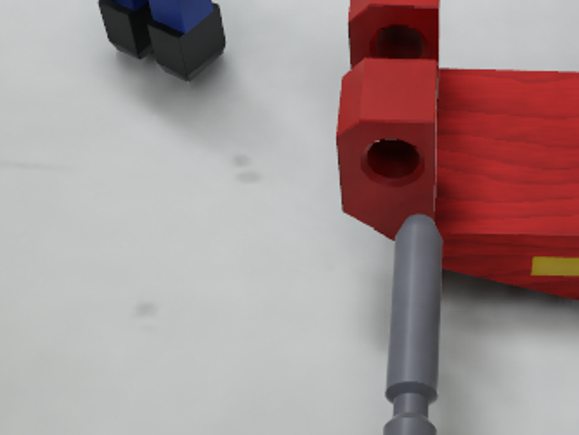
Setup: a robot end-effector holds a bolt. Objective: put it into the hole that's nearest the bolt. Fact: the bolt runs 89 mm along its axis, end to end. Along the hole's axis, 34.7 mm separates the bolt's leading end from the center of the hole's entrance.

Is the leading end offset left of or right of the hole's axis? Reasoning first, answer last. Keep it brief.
Leading end at (419, 222), hole at (399, 48)
Gap along the axis ≈ 34.7 mm
Pushed straight in, it lands at (424, 82)
Its miss has a component of 26.8 px right
Scale that way ≈ 5.51 px/mm
Offset = 26.8 / 5.51 = 4.9 mm
=> Right
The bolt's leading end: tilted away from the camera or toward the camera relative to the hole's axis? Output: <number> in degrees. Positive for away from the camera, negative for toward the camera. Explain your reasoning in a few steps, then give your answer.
Leading end at (419, 222)
30 mm back along its center line: (412, 372)
If it were straight, that would be at (414, 369)
The difference has a component of 3.3 px away from the camera
At about 3.73 px/mm, that's 3.3 / 3.73 = 0.9 mm
Its rear end leans asin(0.9 / 30) = 2° that way, so its leading end points toward the camera
=> -2
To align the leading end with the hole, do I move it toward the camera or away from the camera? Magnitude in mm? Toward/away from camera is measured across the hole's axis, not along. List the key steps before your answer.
Leading end at (419, 222), hole at (399, 48)
Gap along the axis ≈ 34.7 mm
Pushed straight in, it lands at (424, 82)
Its miss has a component of 32.6 px away from the camera
Scale that way ≈ 4.43 px/mm
Offset = 32.6 / 4.43 = 7.4 mm
=> 7.4 mm toward
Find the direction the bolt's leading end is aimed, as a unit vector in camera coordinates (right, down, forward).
[0.02, -0.86, 0.51]
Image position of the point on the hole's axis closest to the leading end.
(391, 190)
